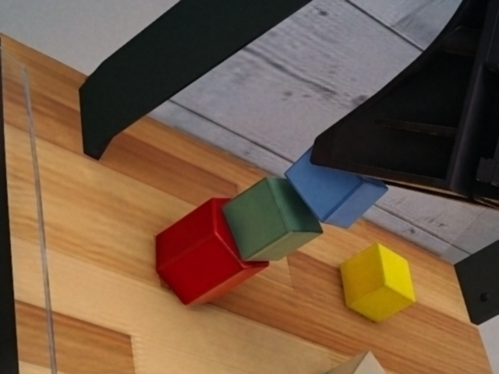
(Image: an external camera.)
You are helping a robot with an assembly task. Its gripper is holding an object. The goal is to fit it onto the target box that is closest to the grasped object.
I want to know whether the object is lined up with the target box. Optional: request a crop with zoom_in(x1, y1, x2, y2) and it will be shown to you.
zoom_in(230, 120, 390, 280)
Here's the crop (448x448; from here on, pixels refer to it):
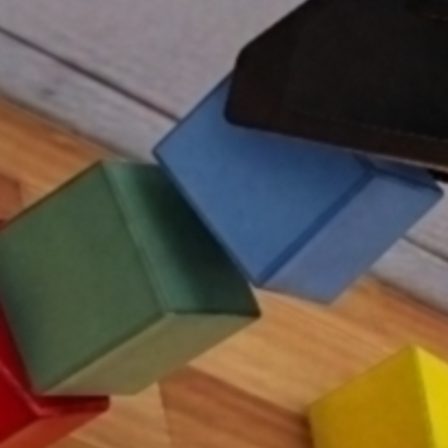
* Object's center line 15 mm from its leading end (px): [303, 168]
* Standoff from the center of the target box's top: 7.5 mm
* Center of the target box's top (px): [184, 237]
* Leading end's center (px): [239, 230]
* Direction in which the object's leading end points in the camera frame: [-0.68, 0.67, 0.29]
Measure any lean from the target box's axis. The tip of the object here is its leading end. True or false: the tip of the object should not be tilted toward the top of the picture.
False
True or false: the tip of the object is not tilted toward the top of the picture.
True
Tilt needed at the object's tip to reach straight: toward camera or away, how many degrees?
Away, 12°
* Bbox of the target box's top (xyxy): [100, 154, 267, 317]
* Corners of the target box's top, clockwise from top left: [100, 154], [201, 164], [267, 317], [167, 314]
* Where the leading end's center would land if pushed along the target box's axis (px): [205, 252]
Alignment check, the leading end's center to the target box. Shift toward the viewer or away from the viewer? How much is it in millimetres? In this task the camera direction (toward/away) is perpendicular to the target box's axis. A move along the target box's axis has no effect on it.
Toward, 3.1 mm
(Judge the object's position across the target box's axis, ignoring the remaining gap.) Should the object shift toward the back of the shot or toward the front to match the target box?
Toward the front
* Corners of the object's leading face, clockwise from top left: [146, 150], [226, 174], [329, 308], [253, 290]
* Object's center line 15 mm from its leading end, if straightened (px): [308, 186]
